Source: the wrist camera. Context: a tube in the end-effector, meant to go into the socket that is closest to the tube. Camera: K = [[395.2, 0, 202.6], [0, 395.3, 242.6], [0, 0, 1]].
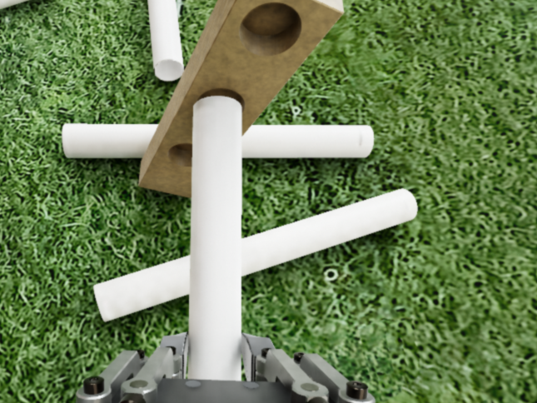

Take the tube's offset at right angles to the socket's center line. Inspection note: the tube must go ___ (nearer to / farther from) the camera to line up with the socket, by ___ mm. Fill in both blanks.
Farther from, 3.4 mm
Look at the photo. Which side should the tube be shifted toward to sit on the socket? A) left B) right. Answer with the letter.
B
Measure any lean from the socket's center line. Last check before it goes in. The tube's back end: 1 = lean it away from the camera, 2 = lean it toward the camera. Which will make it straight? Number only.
2
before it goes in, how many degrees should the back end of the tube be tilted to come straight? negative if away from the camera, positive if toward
+14°
